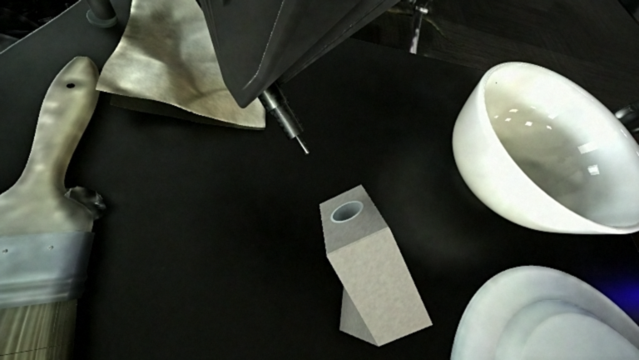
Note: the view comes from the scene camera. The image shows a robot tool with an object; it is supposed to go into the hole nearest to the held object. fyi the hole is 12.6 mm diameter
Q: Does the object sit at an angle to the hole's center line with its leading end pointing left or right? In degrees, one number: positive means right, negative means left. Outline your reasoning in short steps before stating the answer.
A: Leading end at (308, 154)
20 mm back along its center line: (281, 111)
If it were straight, that would be at (285, 108)
The difference has a component of 4.4 px left
At about 2.59 px/mm, that's 4.4 / 2.59 = 1.7 mm
Its back end leans asin(1.7 / 20) = 5° that way, so its leading end points right
Answer: +5

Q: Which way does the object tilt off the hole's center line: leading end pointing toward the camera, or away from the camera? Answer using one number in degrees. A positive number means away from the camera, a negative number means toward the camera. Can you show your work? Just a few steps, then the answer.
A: If it were straight, the object would be seen about 78° from end-on
It's seen about 82° from end-on
Its back end leans 82 - 78 = 4° away from the camera, so its leading end points toward the camera
Answer: -4

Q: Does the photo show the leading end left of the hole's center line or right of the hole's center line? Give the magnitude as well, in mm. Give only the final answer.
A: 3.2 mm left

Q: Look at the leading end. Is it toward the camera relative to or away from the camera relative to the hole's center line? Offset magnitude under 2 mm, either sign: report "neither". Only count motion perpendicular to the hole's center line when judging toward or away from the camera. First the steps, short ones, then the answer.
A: Leading end at (308, 154), hole at (346, 211)
Gap along the axis ≈ 26.5 mm
Pushed straight in, it lands at (335, 206)
Its miss has a component of 8.8 px away from the camera
Scale that way ≈ 1.06 px/mm
Offset = 8.8 / 1.06 = 8.3 mm
Answer: away
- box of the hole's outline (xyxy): [332, 202, 361, 221]
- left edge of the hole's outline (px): (333, 218)
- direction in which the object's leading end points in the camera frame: [0.52, 0.82, 0.24]
